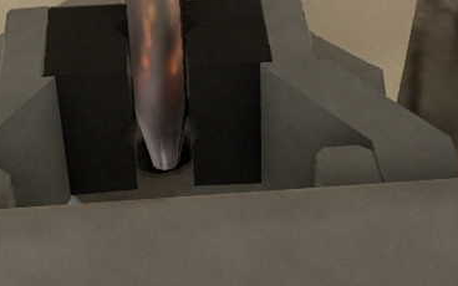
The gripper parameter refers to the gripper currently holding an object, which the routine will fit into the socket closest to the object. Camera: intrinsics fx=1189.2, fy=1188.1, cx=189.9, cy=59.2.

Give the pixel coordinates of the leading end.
[165, 162]
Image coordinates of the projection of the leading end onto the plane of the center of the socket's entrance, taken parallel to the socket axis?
[174, 193]
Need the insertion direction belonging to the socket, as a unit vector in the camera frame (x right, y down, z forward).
[0.20, 0.82, 0.54]
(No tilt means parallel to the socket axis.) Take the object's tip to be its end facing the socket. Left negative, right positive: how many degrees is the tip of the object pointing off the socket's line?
-9.1°
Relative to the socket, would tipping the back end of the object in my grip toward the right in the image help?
No
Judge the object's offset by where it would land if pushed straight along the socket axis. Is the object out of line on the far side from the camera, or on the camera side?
On the camera side, 9.7 mm.
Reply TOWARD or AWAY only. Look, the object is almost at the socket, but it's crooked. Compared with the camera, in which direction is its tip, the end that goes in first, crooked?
TOWARD
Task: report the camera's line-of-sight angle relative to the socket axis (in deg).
53.6
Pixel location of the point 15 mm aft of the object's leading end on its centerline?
[158, 63]
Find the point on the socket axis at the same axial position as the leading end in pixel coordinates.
[155, 122]
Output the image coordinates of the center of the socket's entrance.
[163, 152]
